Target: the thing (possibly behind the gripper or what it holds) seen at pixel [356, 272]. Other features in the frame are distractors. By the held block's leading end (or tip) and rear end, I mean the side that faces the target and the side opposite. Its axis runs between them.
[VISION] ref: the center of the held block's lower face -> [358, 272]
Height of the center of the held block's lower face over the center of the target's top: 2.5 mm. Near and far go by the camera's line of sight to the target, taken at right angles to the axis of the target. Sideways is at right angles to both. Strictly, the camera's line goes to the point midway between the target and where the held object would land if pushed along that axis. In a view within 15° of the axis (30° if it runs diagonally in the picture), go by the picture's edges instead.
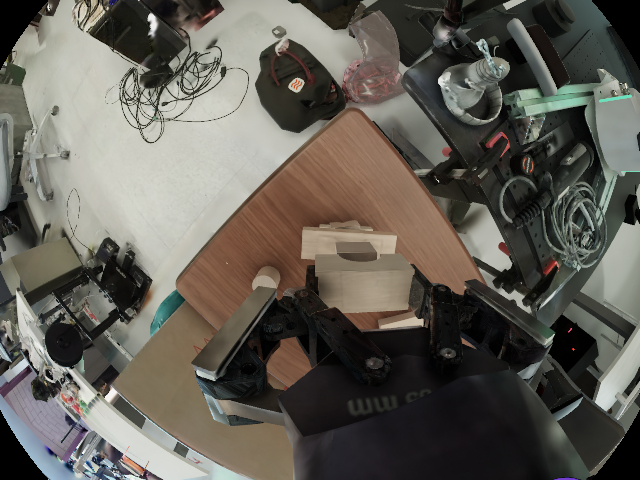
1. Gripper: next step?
Tilt the held block's rear end 3.1° closer to the camera, pivoting on its leading end. Move the held block 0.0008 m left. Then slide it straight on.
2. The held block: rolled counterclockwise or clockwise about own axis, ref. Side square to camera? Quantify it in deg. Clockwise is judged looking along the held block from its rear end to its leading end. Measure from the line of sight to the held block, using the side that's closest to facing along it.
Clockwise, 22.6°
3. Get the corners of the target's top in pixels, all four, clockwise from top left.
[336, 252], [377, 251], [375, 290], [336, 291]
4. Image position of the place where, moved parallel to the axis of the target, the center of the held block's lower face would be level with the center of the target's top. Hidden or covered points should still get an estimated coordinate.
[357, 271]
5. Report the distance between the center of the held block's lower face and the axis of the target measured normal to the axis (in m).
0.0008 m
